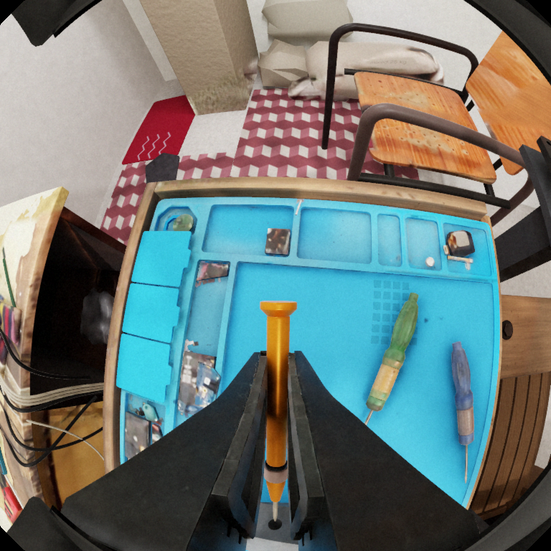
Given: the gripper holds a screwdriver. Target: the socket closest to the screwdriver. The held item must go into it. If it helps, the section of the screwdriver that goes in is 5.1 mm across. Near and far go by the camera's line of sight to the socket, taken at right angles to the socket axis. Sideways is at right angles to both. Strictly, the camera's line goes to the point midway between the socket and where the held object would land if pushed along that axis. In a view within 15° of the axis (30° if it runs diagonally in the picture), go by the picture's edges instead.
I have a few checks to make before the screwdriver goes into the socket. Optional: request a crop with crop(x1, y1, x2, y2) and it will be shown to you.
crop(220, 450, 320, 550)
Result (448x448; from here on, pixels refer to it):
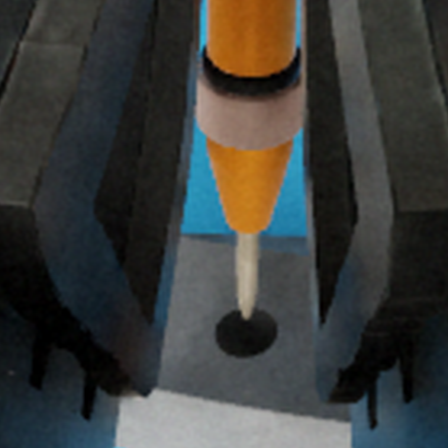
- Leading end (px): [246, 316]
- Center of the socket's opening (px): [245, 332]
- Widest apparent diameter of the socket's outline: 63 px
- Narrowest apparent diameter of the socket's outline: 49 px
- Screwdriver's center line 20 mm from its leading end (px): [248, 209]
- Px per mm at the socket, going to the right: 8.5
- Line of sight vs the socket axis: 25.9 degrees
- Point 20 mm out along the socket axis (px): [202, 268]
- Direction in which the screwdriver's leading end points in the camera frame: [-0.01, 1.00, -0.05]
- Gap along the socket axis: 6.8 mm
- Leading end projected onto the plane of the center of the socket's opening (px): [259, 336]
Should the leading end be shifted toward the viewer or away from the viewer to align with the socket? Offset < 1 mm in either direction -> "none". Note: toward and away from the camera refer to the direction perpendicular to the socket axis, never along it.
Away
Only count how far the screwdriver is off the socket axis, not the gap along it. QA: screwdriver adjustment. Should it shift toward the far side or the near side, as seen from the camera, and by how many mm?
Far side, 1.3 mm
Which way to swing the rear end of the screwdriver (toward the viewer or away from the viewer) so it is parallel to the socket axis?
Toward
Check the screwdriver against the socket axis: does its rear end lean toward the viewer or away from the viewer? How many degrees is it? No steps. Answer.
7.3 degrees away
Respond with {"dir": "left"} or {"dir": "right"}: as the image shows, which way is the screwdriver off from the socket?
{"dir": "right"}
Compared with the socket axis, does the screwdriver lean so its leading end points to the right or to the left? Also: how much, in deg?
18.3 degrees left
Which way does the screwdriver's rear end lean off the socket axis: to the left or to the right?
Right
